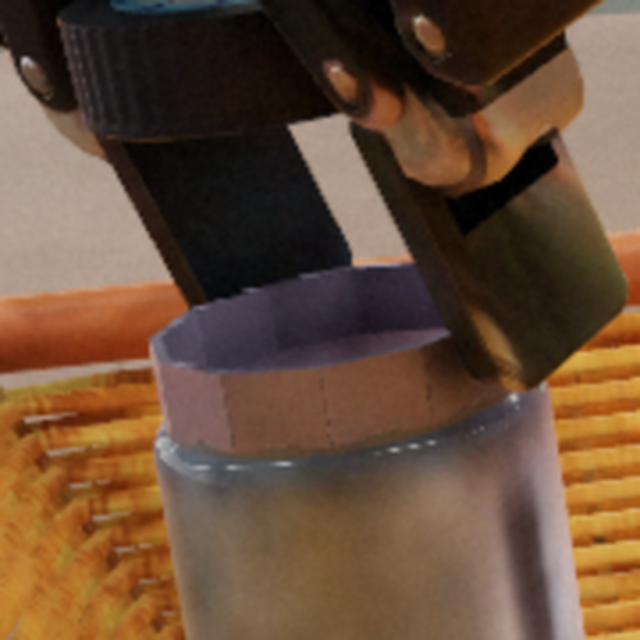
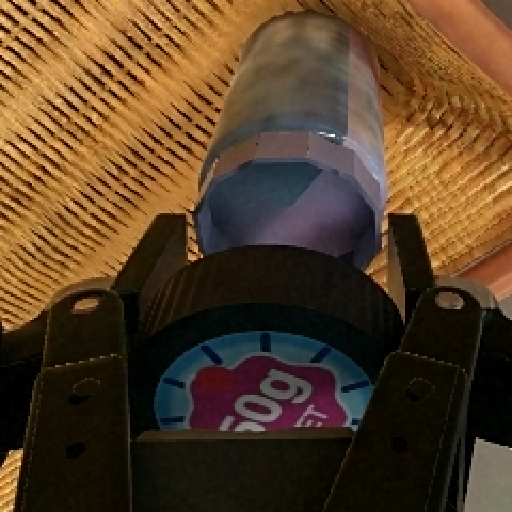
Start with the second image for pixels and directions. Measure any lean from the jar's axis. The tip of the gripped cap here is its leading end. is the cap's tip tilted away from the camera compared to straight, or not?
yes
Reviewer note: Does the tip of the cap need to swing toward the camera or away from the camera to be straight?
The tip needs to swing 3.6° toward the camera.
